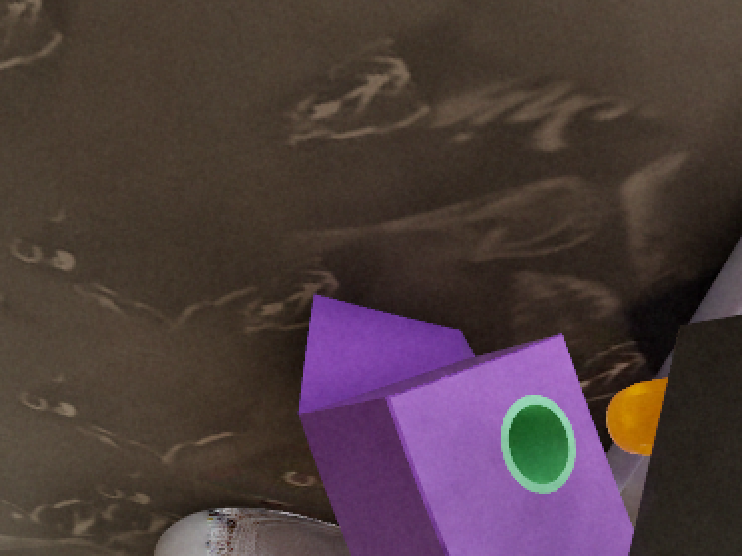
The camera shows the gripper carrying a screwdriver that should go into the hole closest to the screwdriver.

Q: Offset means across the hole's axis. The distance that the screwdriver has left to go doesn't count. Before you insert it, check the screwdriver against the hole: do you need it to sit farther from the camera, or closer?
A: Farther
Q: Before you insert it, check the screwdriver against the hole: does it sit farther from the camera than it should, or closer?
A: Closer
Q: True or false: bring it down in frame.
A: True
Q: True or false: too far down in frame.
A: False
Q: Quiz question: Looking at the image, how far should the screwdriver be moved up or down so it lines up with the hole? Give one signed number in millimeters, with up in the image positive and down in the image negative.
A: -1.7 mm
